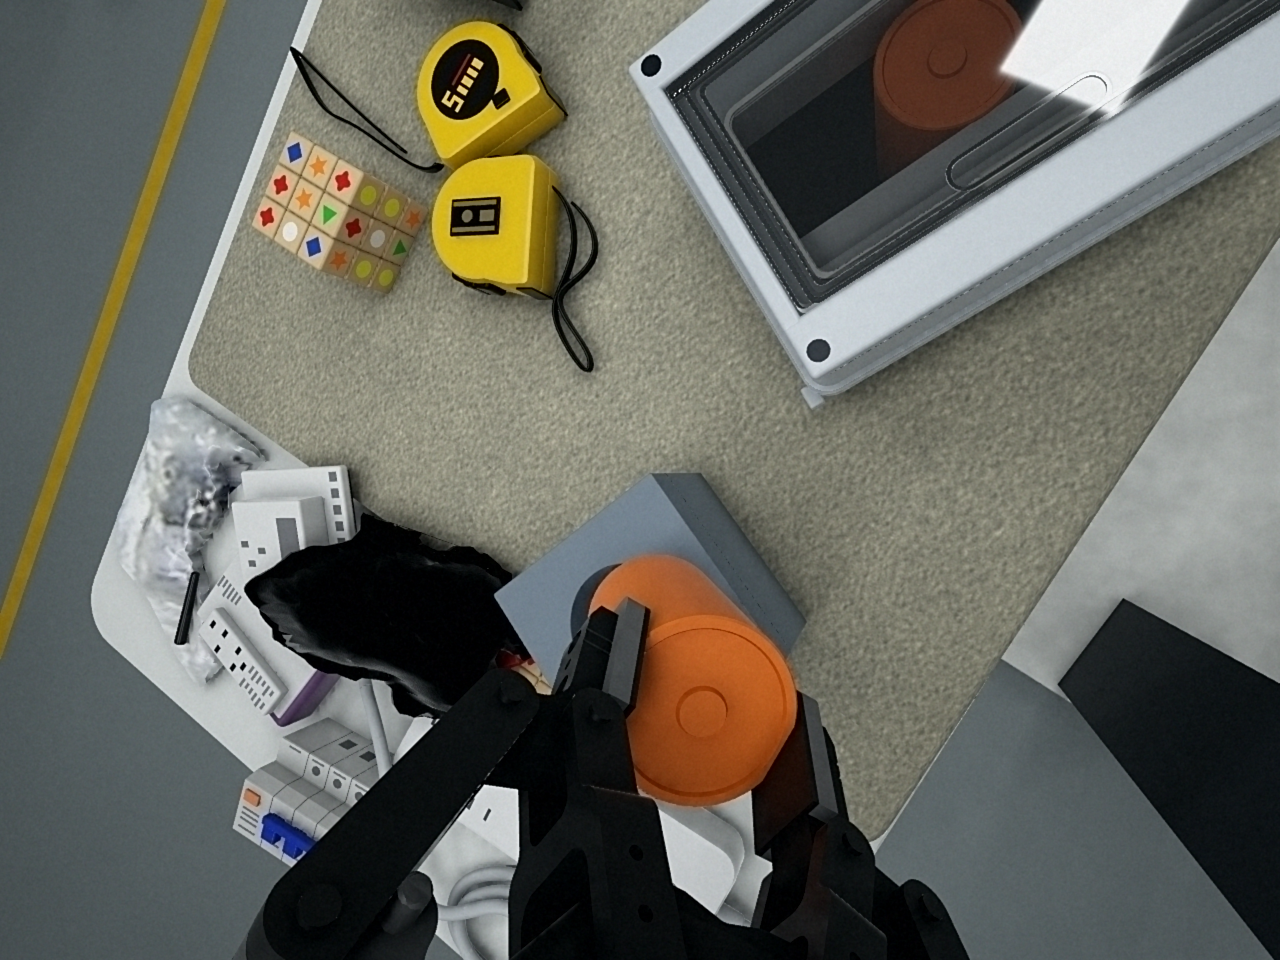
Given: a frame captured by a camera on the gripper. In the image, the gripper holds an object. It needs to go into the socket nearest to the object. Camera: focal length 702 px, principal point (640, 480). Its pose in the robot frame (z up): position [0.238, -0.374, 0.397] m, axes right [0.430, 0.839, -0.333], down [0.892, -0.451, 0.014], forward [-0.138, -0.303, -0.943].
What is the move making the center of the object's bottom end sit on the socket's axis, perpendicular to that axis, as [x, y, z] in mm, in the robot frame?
[-0.6, -25.0, 0.0]
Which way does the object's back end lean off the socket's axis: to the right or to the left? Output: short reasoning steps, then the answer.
Leading end at (655, 620)
50 mm back along its center line: (680, 669)
If it were straight, that would be at (601, 656)
The difference has a component of 72.8 px to the right
At about 3.28 px/mm, that's 72.8 / 3.28 = 22.2 mm
Its back end leans asin(22.2 / 50) = 26° that way, so its leading end points to the left
=> Right
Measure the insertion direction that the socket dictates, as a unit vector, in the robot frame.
[0.00, 0.00, -1.00]
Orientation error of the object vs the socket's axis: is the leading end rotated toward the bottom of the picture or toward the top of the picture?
Up
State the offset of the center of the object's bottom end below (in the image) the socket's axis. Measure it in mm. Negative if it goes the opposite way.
-10.9
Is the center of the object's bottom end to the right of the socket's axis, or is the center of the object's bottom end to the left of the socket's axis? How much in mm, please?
22.5 mm right
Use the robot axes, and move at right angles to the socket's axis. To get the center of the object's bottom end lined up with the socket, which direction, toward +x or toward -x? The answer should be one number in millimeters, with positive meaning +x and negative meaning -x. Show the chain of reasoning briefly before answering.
Move to the right ≈ -22.5 mm, along [0.46, 0.89, 0.00]
Move toward the bottom of the picture ≈ 10.9 mm, along [0.89, -0.46, 0.00]
x: -22.5 × 0.46 + 10.9 × 0.89 = -0.6 mm
=> -0.6
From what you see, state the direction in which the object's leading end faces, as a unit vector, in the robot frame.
[-0.26, -0.36, -0.89]
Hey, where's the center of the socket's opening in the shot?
(628, 627)
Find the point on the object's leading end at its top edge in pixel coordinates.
(656, 554)
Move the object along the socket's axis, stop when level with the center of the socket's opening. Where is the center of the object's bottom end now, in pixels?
(680, 604)
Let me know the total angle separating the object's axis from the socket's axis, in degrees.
27
